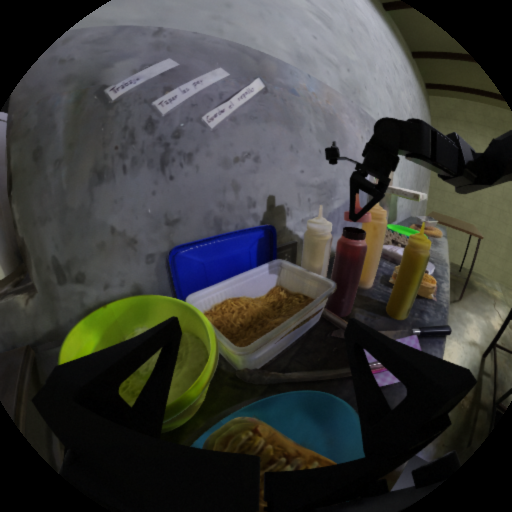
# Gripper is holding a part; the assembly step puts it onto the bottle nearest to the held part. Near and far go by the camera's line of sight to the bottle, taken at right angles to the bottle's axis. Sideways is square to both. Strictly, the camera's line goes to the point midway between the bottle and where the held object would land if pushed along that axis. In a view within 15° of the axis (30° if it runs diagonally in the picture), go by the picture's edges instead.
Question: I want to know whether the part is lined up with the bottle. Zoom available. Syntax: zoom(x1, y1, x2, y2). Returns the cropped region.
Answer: zoom(310, 150, 410, 250)
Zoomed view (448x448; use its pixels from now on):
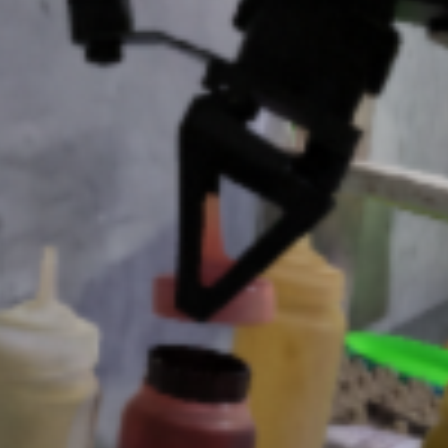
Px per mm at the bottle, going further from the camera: 0.5
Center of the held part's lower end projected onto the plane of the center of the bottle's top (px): (206, 362)
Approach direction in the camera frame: [0.00, 0.92, 0.40]
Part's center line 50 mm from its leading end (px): (213, 203)
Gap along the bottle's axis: 2.14 cm
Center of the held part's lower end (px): (213, 316)
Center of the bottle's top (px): (199, 358)
